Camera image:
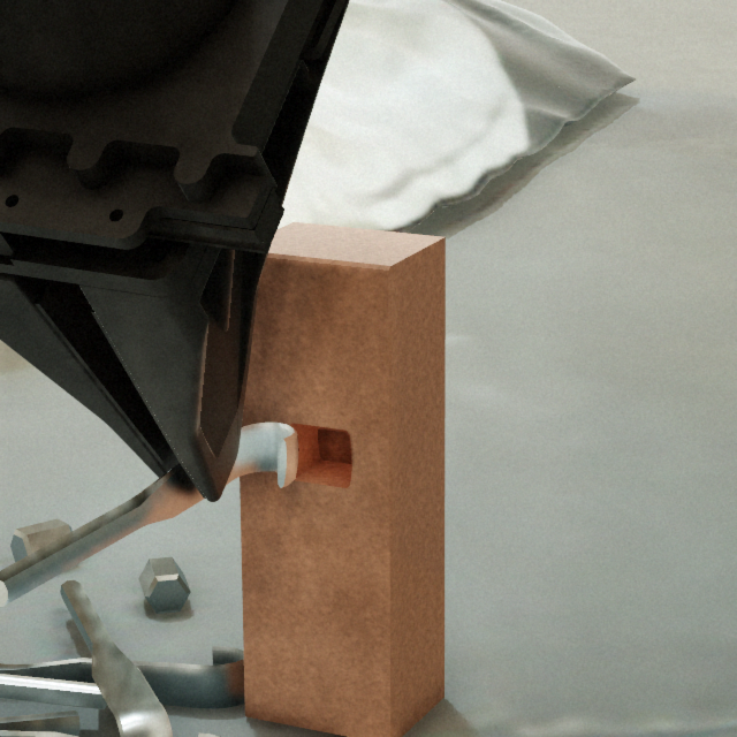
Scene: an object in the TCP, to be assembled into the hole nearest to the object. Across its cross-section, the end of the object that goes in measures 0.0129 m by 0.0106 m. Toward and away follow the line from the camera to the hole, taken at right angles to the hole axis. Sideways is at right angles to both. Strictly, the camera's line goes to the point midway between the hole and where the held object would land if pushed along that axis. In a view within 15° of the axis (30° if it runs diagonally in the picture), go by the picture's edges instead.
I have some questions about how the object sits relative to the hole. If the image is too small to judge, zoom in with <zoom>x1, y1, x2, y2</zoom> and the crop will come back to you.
<zoom>140, 300, 390, 550</zoom>
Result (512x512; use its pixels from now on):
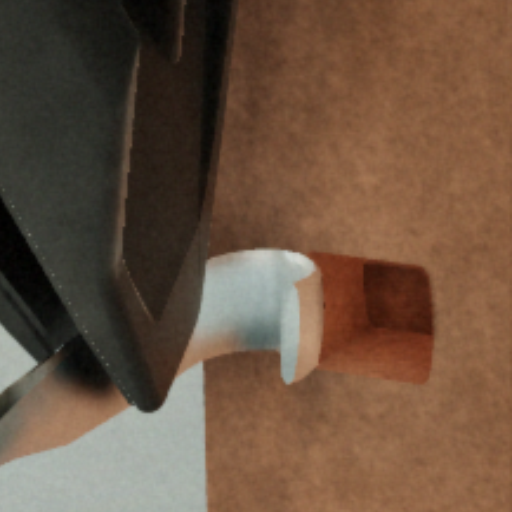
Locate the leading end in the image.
[292, 299]
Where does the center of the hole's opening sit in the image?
[366, 317]
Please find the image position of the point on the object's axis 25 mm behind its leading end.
[173, 367]
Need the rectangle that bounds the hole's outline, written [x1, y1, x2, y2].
[299, 249, 433, 386]
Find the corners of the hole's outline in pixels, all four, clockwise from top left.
[299, 249], [432, 267], [433, 386], [301, 366]
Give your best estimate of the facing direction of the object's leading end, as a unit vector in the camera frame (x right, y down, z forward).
[0.43, -0.23, 0.87]
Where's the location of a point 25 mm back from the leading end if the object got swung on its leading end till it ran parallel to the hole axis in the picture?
[173, 374]
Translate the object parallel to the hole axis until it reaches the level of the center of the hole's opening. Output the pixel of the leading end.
[302, 293]
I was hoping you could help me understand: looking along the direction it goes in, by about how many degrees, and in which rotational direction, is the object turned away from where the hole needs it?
3.3° clockwise
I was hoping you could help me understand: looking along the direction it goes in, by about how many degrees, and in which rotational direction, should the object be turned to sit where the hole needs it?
3.3° counterclockwise
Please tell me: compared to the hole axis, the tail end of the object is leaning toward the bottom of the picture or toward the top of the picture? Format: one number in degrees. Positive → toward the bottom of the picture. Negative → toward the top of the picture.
-1.2
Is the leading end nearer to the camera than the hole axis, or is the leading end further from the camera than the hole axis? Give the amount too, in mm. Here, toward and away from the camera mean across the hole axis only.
4.9 mm further
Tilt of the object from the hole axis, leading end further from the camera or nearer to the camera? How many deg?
1.0° further
